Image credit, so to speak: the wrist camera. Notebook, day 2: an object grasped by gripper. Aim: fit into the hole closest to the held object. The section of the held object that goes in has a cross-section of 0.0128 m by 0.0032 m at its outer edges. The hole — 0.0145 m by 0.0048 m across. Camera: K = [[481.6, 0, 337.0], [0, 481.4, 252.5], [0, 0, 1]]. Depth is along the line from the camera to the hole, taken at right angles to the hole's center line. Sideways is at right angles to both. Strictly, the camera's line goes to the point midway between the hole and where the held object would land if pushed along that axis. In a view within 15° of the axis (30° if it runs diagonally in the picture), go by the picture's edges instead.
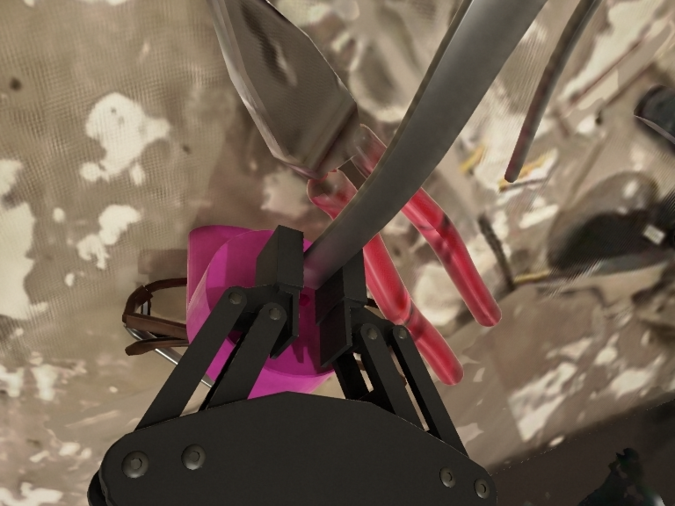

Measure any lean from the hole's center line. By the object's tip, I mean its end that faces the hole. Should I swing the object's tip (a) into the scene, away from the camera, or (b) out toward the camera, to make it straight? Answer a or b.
b
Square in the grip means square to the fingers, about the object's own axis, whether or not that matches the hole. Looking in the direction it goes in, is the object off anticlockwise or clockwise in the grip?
clockwise
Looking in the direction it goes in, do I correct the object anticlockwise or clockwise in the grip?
anticlockwise
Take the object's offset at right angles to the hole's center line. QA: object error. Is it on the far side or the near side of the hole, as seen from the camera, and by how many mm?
Near side, 3 mm
